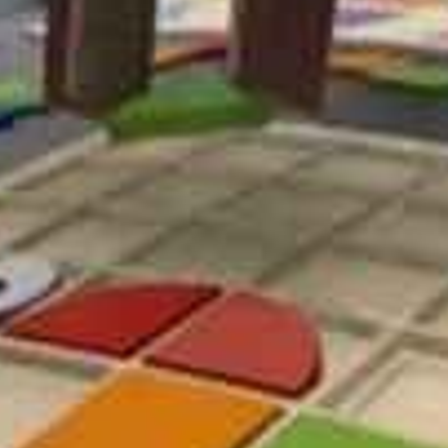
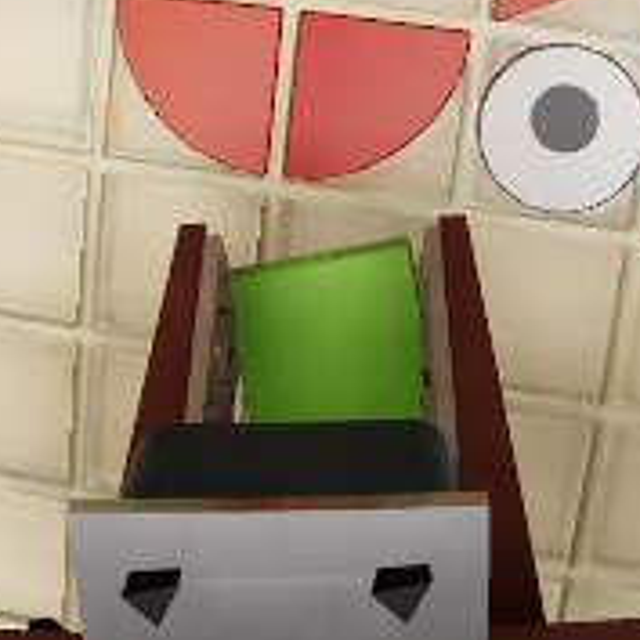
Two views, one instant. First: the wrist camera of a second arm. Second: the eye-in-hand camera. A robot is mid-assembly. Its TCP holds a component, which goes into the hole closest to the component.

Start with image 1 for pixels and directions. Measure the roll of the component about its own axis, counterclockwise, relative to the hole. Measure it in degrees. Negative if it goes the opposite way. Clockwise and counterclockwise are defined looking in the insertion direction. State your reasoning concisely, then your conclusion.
Across its leading end, its midline runs from (136, 123) to (286, 109)
Matched to the hole, that would run from (148, 117) to (276, 115)
So it's rolled about 18° counterclockwise
Answer: 18

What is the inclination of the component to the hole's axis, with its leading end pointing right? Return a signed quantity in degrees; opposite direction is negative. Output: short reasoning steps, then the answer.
Leading end at (209, 115)
10 mm back along its center line: (200, 61)
If it were straight, that would be at (205, 60)
The difference has a component of 4.5 px left
At about 6.25 px/mm, that's 4.5 / 6.25 = 0.7 mm
Its tail end leans asin(0.7 / 10) = 4° that way, so its leading end points right
Answer: 4

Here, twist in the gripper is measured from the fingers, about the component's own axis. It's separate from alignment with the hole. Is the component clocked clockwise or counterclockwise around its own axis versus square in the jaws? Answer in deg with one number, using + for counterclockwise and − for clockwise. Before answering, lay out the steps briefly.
Across its leading end, its midline runs from (136, 123) to (286, 109)
Square in the fingers, that would run from (142, 120) to (282, 112)
So it's rolled about 9° counterclockwise
Answer: 9

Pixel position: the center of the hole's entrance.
(220, 246)

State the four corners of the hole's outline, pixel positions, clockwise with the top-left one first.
(115, 264), (204, 214), (323, 233), (239, 285)

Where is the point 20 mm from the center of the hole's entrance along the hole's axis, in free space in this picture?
(211, 143)

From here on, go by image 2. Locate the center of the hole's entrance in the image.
(351, 293)

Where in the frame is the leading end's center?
(333, 342)

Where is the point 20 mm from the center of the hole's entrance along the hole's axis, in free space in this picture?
(337, 331)

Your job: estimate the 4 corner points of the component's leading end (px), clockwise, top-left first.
(221, 270), (409, 235), (442, 412), (260, 444)

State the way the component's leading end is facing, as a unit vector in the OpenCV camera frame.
[0.04, -0.19, 0.98]

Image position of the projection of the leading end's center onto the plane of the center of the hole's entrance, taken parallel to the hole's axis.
(350, 293)

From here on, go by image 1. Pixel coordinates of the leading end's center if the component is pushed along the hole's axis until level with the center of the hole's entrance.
(221, 246)
